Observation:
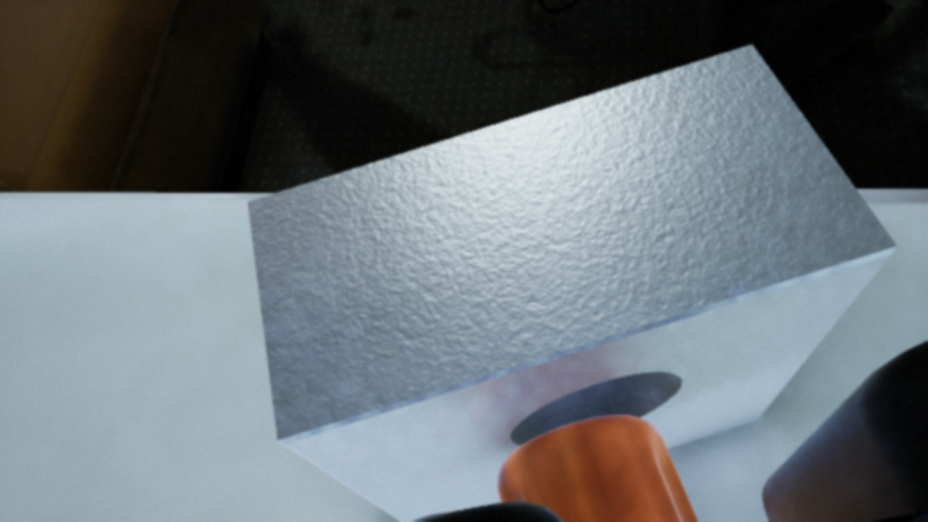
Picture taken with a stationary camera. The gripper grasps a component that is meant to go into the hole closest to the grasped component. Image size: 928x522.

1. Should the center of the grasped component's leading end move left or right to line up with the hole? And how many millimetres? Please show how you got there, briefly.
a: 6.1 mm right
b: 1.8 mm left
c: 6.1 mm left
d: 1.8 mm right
Leading end at [570, 441], hole at [596, 412]
Gap along the axis ≈ 2.9 mm
Pushed straight in, it lands at [565, 426]
Its miss has a component of 33.8 px left
Scale that way ≈ 5.55 px/mm
Offset = 33.8 / 5.55 = 6.1 mm
Final answer: a
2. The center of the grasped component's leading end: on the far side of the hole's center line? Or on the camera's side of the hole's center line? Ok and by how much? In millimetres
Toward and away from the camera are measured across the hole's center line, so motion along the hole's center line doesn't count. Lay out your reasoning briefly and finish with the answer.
Leading end at [570, 441], hole at [596, 412]
Gap along the axis ≈ 2.9 mm
Pushed straight in, it lands at [565, 426]
Its miss has a component of 2.8 px away from the camera
Scale that way ≈ 1.47 px/mm
Offset = 2.8 / 1.47 = 1.9 mm
Final answer: 1.9 mm to the far side
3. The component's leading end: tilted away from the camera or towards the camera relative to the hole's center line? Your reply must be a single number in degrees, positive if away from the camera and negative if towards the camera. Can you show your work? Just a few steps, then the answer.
If it were straight, the component would be seen about 77° from end-on
It's seen about 76° from end-on
Its tail end leans 77 - 76 = 1° towards the camera, so its leading end points away from the camera
Final answer: 1
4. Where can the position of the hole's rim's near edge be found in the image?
[589, 386]
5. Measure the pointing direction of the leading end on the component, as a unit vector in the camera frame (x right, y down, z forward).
[-0.26, -0.82, 0.52]
